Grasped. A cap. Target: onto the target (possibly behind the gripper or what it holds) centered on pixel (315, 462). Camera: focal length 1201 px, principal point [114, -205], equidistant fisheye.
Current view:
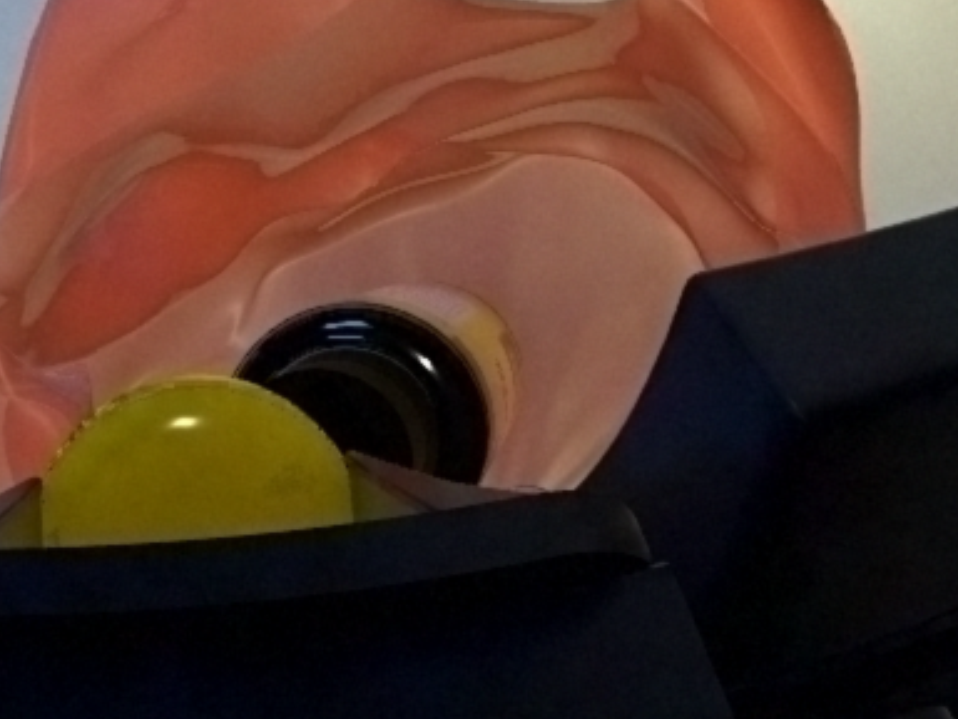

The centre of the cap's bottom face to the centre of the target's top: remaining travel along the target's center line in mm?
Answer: 37.7 mm
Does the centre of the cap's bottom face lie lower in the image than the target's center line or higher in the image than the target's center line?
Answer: Lower
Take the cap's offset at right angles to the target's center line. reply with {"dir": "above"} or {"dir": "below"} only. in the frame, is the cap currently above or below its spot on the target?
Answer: {"dir": "below"}
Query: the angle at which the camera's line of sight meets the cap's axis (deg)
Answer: 12
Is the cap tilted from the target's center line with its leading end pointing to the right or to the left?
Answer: Left
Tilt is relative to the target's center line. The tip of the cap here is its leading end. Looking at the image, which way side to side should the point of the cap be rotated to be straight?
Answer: Right
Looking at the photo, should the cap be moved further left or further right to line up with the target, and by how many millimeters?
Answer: Further right, 6.4 mm
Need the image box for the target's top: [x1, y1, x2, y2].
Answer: [220, 368, 413, 554]
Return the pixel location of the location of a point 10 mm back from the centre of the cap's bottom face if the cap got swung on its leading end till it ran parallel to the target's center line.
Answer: [169, 533]
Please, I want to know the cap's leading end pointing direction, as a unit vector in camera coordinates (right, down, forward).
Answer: [0.05, 0.37, 0.93]
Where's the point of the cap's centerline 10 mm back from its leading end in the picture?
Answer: [198, 533]
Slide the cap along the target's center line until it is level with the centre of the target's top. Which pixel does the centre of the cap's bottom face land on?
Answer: [276, 465]
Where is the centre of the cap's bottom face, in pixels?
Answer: [197, 516]
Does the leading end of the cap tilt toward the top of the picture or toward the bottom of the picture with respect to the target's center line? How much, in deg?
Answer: 1° down
